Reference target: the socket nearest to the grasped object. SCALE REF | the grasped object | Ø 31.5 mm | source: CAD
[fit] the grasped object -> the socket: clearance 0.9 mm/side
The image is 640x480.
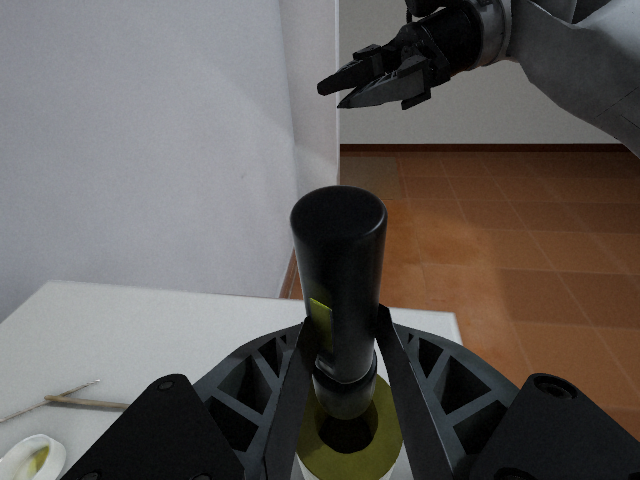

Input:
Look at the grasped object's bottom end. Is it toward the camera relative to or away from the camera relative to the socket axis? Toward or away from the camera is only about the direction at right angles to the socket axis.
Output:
Away
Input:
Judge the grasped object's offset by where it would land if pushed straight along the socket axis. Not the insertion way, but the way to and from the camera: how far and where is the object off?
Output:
11.2 mm too far from the camera
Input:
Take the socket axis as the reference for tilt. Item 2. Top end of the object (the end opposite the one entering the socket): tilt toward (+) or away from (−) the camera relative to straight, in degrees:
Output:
3°
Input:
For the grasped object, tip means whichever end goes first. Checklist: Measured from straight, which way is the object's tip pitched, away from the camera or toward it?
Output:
The tip is pitched 3° away from the camera.
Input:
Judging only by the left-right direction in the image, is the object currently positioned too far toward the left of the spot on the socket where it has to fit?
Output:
Yes
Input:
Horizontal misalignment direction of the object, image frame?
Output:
left
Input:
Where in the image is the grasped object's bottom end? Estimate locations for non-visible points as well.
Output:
(344, 388)
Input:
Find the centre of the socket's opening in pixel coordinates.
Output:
(345, 415)
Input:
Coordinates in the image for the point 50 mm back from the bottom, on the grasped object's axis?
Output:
(342, 341)
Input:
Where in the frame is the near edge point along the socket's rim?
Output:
(345, 453)
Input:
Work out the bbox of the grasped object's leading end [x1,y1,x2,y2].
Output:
[316, 360, 372, 420]
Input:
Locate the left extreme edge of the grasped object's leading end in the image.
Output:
(316, 387)
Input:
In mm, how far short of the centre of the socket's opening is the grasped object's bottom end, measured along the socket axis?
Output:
5.9 mm
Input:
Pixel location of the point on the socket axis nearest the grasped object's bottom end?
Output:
(345, 411)
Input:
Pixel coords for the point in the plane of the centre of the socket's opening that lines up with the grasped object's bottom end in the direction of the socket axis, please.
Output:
(344, 393)
